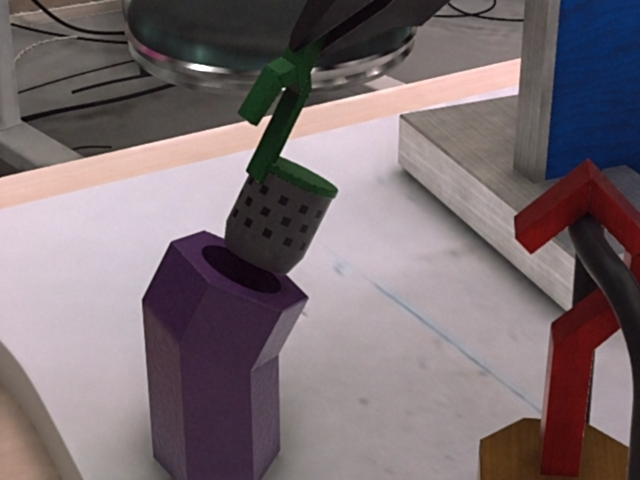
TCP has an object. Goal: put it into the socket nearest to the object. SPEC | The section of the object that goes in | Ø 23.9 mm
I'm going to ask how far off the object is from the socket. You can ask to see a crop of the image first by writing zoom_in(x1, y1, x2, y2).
zoom_in(90, 0, 440, 350)
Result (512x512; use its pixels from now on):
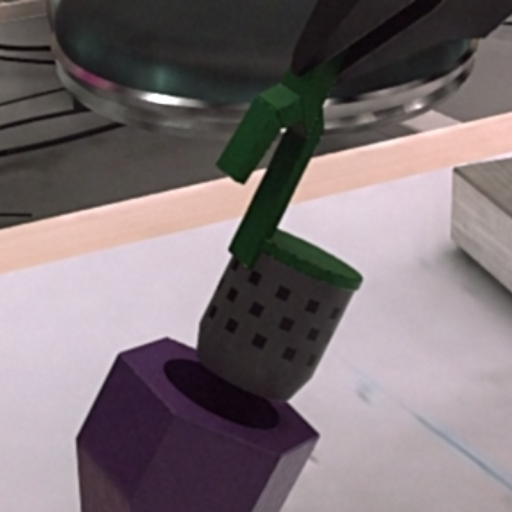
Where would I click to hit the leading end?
[242, 377]
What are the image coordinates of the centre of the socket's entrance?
[222, 393]
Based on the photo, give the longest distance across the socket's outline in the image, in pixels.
130 px
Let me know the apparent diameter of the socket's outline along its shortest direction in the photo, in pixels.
43 px
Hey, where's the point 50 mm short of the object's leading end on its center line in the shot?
[357, 143]
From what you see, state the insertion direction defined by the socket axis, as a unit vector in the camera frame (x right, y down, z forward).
[-0.45, 0.84, 0.29]
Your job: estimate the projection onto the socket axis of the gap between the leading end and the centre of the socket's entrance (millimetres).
4.8 mm
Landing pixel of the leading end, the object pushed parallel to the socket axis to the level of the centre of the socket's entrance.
[231, 398]
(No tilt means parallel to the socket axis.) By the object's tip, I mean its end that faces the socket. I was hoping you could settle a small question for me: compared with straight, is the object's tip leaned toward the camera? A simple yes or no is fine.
Yes
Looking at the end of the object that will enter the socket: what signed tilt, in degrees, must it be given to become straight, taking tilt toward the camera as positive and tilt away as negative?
-7°
